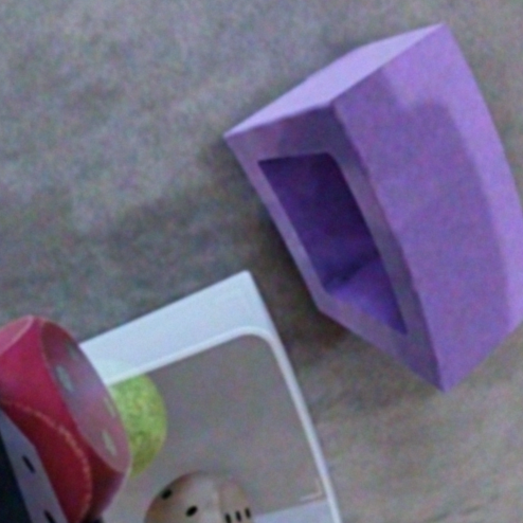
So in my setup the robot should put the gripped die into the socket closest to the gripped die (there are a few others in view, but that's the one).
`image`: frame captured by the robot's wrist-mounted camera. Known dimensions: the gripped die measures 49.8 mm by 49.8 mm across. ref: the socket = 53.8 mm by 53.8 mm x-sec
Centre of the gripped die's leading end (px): [90, 394]
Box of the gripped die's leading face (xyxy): [37, 315, 134, 477]
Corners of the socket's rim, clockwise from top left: [255, 160], [331, 151], [409, 338], [324, 292]
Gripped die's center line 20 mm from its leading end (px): [28, 427]
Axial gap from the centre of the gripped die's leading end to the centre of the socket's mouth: 83 mm
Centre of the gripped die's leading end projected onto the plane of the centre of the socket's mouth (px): [346, 223]
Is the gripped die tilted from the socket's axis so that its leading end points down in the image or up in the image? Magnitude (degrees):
Down, 1.6°
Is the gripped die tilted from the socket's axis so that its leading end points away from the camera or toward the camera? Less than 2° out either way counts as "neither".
neither
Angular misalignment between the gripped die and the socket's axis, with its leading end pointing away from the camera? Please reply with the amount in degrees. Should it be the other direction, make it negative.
-1.3
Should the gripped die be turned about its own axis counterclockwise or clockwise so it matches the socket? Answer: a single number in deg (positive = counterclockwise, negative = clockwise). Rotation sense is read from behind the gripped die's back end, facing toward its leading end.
-1.5
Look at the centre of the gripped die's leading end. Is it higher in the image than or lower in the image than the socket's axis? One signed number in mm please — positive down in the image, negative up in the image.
0
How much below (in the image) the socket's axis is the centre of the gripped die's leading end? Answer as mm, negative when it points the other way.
0
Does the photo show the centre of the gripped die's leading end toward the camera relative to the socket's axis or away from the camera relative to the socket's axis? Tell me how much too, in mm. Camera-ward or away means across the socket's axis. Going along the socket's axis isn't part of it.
Toward, 17 mm
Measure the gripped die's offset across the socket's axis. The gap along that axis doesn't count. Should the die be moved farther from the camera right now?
Yes
